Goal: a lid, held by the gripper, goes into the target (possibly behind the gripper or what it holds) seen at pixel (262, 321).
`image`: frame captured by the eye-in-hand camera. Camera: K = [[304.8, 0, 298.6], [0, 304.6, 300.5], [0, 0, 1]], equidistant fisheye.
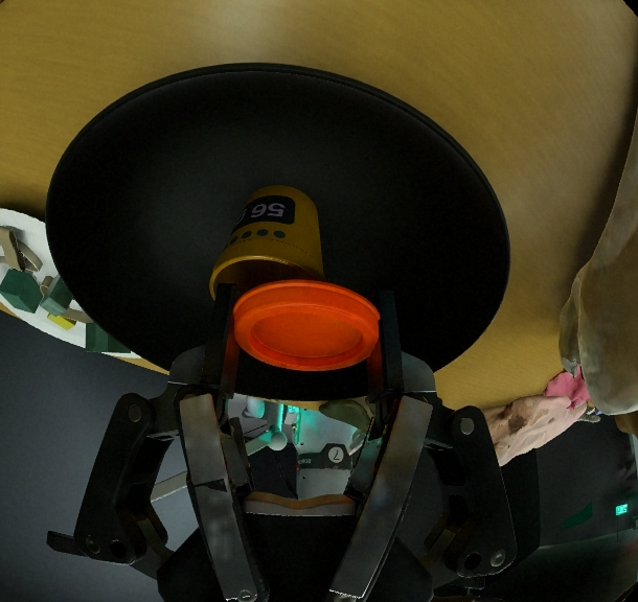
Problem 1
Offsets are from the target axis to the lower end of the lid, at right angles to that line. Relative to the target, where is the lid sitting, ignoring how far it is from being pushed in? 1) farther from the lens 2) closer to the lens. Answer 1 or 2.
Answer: 2
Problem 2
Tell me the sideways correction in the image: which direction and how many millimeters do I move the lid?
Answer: Left, 16.0 mm
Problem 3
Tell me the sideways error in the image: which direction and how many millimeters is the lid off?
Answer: Right, 16.0 mm
